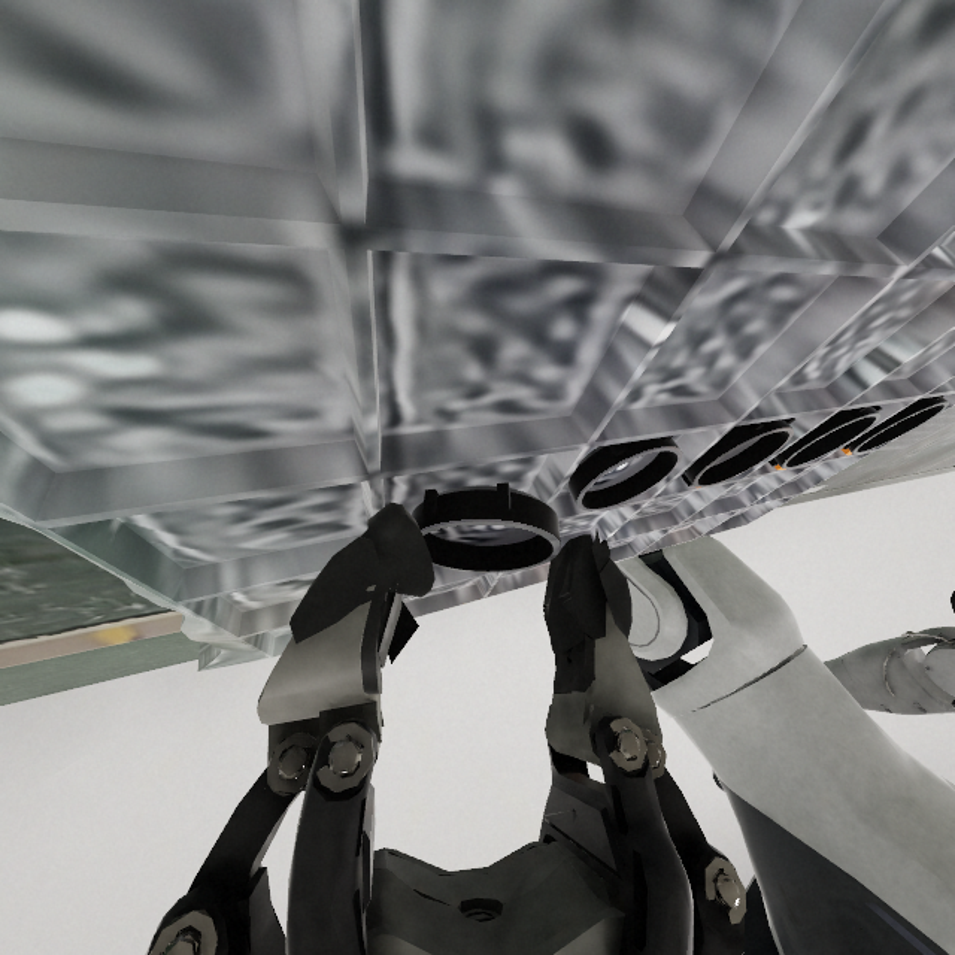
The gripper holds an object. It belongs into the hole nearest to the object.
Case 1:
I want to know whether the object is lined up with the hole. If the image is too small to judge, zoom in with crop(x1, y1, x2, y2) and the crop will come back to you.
crop(320, 190, 800, 670)
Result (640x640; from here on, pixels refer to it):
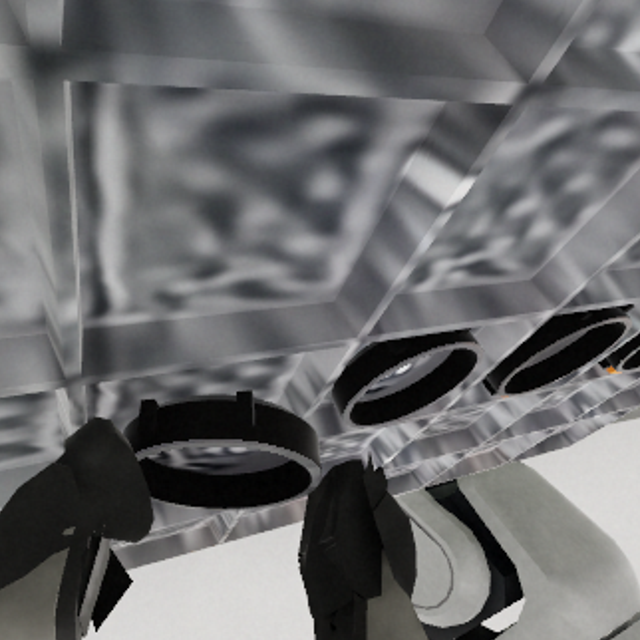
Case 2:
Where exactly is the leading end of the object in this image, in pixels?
(219,435)
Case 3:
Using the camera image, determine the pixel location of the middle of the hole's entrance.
(208,423)
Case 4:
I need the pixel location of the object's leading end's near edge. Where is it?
(205,390)
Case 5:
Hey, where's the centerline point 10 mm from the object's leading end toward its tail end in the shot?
(219,474)
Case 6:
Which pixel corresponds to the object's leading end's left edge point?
(133,439)
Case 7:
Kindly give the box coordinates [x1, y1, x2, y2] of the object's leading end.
[129, 390, 310, 467]
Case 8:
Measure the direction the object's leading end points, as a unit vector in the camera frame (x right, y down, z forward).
[0.02, -0.86, 0.51]
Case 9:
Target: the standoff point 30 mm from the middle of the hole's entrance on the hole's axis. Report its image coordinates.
(244,528)
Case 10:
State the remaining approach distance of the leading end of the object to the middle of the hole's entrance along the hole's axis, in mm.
9.2 mm
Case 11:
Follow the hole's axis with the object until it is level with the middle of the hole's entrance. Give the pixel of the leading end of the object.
(208,404)
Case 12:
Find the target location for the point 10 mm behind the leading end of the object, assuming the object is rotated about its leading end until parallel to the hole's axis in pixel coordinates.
(232,472)
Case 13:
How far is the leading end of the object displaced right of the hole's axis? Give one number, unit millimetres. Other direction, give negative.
1.8
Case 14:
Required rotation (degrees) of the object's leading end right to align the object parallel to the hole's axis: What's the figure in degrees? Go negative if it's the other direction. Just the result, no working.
-18.8
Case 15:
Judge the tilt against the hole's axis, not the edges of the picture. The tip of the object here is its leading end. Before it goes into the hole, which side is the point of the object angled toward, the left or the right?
It's angled toward the right.
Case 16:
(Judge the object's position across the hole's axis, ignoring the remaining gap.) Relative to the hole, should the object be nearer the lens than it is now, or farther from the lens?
Farther
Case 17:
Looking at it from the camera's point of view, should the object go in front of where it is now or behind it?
behind
